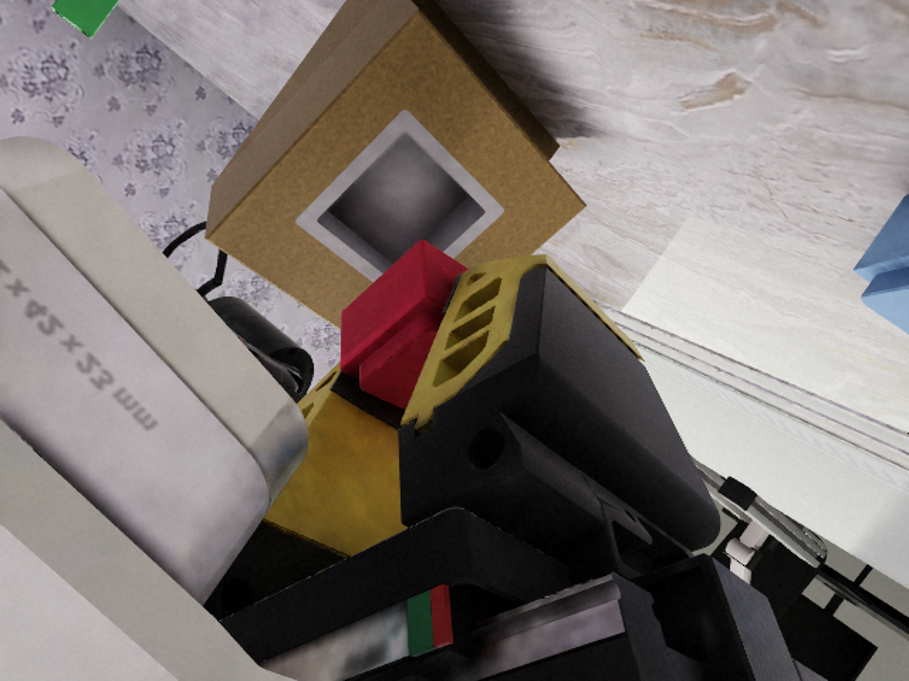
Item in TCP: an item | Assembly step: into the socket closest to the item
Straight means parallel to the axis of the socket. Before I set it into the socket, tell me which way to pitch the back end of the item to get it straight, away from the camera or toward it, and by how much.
Toward the camera by 8.6°
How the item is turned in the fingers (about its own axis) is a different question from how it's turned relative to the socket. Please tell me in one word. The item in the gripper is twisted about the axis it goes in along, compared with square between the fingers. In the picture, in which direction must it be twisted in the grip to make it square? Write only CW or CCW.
CW
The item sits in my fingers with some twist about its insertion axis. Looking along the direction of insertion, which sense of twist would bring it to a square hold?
Clockwise
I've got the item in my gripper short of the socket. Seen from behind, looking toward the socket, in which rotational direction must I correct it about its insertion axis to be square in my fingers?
Clockwise
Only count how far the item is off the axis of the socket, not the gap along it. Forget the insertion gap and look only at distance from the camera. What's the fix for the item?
Move it toward the camera.
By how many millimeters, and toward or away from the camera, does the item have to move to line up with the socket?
7.8 mm toward the camera.
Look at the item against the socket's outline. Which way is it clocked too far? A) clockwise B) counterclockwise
B
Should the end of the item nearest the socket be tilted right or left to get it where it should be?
left
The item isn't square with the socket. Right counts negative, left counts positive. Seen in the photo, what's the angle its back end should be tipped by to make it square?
-10.2°
